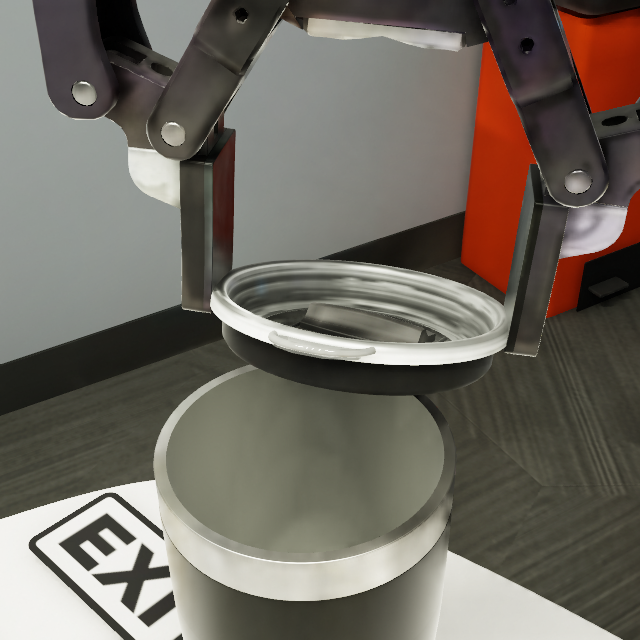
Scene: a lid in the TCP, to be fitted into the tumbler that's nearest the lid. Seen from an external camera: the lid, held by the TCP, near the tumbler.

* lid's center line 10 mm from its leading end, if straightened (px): (356,311)
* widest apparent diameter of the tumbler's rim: 278 px
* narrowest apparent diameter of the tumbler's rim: 190 px
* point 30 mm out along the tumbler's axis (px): (302,343)
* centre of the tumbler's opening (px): (305,446)
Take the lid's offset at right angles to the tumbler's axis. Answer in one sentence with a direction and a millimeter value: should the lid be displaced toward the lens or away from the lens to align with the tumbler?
It should be displaced 15.6 mm toward the lens.
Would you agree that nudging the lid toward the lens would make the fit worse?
No
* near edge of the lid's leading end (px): (366,396)
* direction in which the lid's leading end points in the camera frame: [-0.10, 0.95, 0.29]
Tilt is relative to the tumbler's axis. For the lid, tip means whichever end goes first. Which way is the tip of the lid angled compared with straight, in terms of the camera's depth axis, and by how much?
Toward the camera, 18°
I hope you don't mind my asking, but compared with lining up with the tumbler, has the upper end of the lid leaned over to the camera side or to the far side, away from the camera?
Far side
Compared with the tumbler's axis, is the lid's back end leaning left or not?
no
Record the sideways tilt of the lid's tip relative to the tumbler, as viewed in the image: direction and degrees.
Left, 6°
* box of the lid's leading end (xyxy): [222, 306, 490, 397]
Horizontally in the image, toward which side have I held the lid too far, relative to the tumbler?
The right.
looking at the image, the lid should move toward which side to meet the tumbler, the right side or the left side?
the left side
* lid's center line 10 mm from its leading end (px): (361,305)
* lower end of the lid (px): (356,345)
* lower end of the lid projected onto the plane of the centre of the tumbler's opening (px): (355,403)
